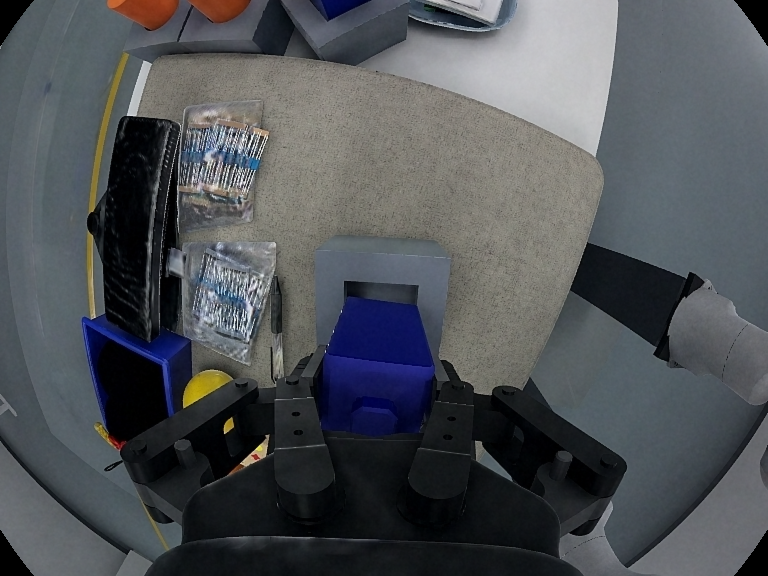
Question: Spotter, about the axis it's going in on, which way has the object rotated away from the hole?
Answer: Clockwise
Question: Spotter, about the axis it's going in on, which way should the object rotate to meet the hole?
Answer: Counterclockwise
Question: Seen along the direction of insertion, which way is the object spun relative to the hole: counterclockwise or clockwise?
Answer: It's spun clockwise.
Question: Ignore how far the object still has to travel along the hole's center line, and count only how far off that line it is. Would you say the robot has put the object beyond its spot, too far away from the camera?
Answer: Yes
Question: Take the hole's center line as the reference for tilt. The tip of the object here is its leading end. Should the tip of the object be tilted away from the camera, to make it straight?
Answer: No
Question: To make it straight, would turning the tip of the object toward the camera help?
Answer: Yes
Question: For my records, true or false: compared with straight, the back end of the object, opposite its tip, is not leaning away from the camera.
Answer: True
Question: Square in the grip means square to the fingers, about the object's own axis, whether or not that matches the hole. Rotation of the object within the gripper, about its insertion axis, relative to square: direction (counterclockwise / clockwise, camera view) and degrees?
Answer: clockwise, 6°
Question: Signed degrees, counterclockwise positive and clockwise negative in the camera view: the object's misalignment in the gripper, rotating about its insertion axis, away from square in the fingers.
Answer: -6°
